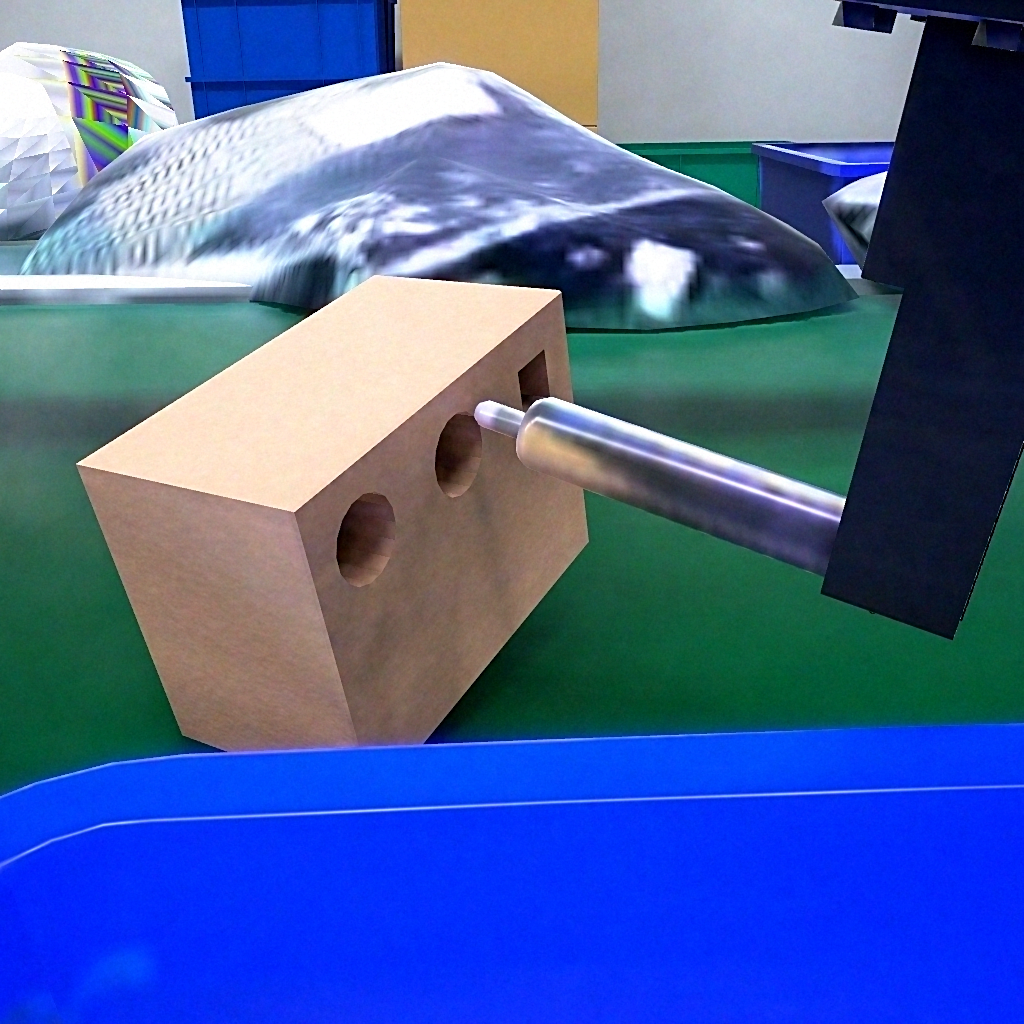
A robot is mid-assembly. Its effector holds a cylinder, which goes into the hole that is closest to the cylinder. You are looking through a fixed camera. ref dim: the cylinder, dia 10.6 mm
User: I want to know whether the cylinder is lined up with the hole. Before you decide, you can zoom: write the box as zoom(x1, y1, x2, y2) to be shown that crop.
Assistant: zoom(410, 240, 750, 580)
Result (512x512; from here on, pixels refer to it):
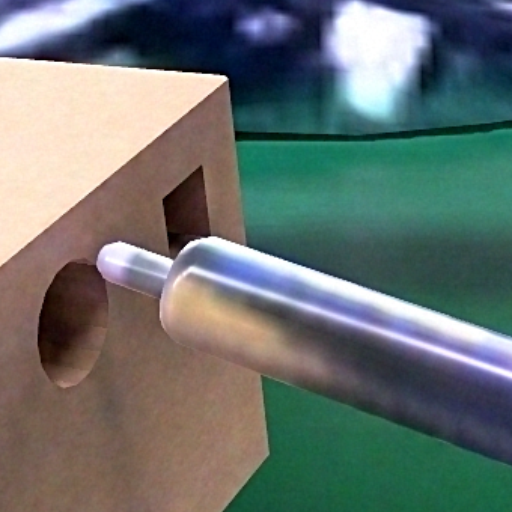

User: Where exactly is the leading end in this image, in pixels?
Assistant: (103, 257)

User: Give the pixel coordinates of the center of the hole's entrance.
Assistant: (74, 323)

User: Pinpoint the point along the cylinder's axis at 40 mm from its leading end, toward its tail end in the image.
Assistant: (488, 393)

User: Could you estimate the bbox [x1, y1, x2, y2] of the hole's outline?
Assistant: [37, 258, 108, 386]

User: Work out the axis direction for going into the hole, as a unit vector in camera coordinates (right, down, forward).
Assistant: [-0.86, -0.17, 0.48]

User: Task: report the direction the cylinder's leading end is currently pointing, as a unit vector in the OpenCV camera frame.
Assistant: [-0.86, -0.34, 0.38]

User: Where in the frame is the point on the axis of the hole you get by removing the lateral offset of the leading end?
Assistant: (92, 326)

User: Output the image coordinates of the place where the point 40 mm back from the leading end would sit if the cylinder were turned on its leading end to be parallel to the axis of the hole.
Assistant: (497, 315)

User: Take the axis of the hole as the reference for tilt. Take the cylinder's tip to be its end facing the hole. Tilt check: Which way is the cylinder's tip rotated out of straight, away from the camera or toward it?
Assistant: The tip is rotated 5° toward the camera.

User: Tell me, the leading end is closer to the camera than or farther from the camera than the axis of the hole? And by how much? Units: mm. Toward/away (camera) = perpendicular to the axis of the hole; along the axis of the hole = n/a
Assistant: 0.0 mm

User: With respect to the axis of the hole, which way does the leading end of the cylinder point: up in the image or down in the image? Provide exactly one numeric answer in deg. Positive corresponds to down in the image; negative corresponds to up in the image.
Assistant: -10

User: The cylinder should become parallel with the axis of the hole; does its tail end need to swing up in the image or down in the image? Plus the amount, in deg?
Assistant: Up, 10°
